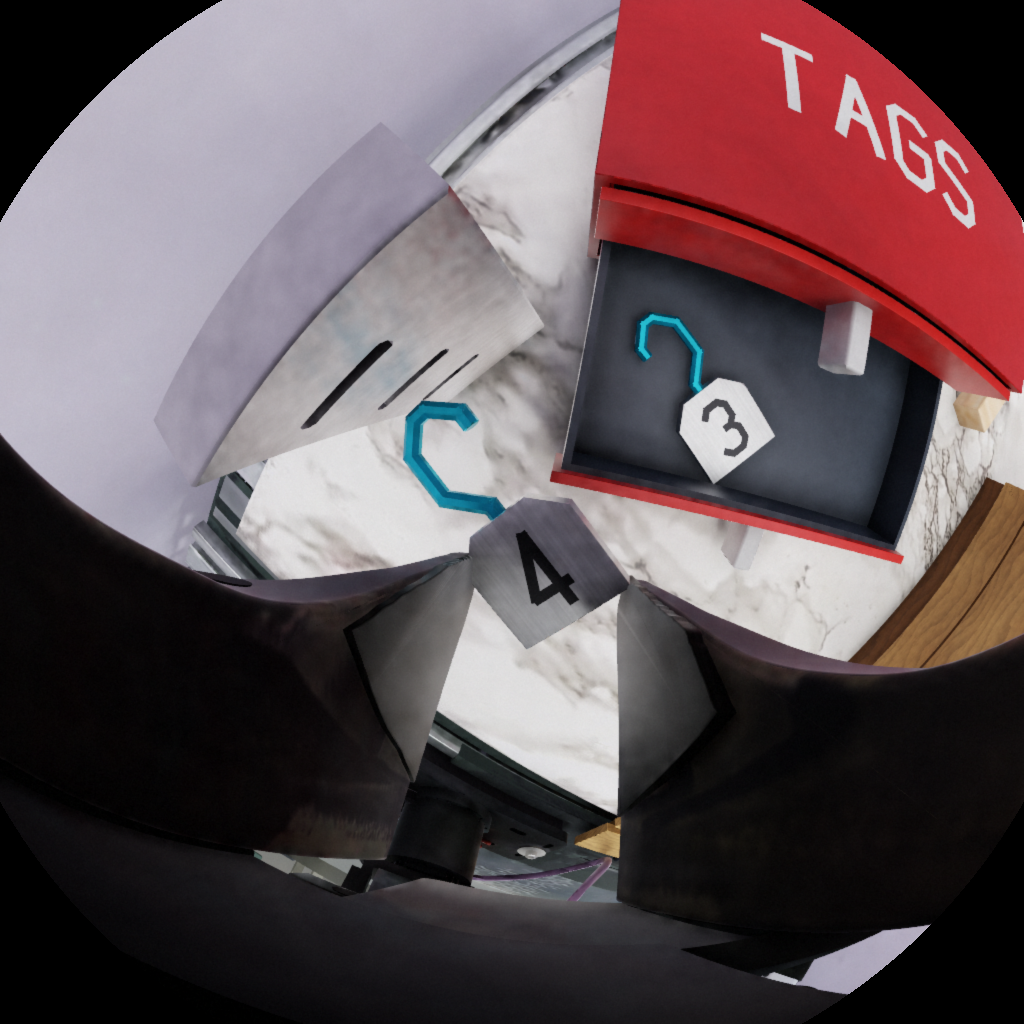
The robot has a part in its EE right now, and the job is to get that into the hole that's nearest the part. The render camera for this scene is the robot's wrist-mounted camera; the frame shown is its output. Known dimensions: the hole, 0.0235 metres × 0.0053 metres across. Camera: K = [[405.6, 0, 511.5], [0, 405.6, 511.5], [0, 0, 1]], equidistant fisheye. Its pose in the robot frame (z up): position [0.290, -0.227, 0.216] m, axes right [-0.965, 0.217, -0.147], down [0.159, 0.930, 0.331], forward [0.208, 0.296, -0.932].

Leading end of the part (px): (415, 408)
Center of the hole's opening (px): (412, 379)
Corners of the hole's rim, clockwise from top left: (375, 410), (444, 348), (450, 349), (384, 408)
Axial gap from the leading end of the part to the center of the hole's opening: 5.0 mm
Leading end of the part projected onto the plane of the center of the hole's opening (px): (403, 393)
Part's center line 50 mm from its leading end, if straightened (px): (529, 555)
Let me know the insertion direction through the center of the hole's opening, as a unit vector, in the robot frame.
[0.42, -0.91, 0.00]
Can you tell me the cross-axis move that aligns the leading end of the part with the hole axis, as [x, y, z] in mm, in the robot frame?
[-5.3, -2.5, 5.2]
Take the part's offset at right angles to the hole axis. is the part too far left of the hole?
yes
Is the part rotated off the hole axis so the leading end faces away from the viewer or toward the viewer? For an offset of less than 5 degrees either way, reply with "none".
Away
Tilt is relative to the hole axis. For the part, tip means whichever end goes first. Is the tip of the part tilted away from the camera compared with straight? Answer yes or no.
yes
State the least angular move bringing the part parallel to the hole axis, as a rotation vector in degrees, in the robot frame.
[-7, -3, -3]
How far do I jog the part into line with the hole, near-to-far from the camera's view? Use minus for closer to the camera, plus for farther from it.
-6.8 mm
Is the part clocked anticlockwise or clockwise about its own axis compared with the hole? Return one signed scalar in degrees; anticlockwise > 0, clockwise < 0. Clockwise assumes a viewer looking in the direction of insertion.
-0.4
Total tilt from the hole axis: 7.7 degrees
